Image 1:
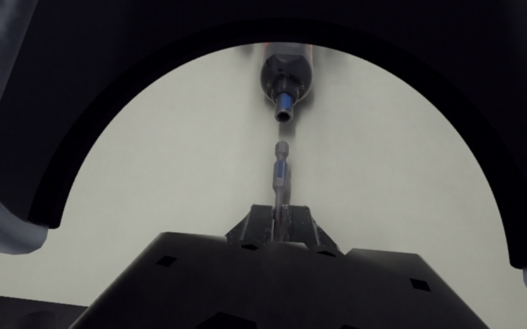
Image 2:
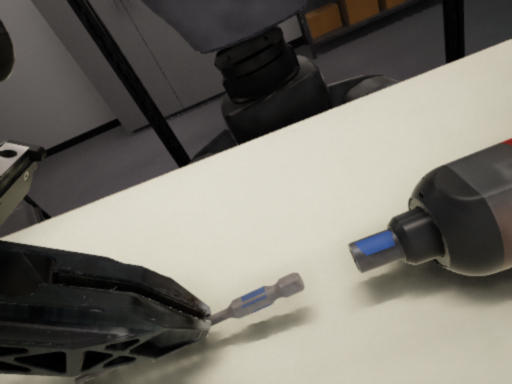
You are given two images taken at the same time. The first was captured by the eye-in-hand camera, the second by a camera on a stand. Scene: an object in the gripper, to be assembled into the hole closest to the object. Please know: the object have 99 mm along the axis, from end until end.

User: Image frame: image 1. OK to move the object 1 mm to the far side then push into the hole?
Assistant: Not yet. That move goes the wrong way. Swing the object's back end 6° to the near side, pivoting on its leading end. Shift the object 1 mm to the near side. Then push it straight in.
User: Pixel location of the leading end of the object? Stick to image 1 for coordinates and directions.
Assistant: [282, 143]
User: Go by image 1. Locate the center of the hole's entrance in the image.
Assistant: [283, 117]
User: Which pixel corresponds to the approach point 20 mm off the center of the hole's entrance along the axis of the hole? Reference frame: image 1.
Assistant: [281, 144]
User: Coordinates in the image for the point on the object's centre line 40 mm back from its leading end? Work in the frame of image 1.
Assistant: [277, 217]
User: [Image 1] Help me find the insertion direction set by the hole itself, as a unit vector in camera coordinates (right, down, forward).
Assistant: [0.09, -0.82, 0.57]
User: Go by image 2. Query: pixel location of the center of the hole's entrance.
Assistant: [354, 258]
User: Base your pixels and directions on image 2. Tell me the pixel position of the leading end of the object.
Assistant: [301, 280]
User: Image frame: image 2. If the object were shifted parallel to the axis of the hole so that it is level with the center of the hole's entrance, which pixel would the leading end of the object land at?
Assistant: [354, 260]
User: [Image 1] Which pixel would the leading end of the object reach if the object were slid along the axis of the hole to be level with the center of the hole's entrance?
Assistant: [284, 118]
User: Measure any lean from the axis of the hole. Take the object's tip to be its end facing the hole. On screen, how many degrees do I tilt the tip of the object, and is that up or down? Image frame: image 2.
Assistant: 4°, down
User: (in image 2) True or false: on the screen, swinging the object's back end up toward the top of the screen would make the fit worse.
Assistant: False
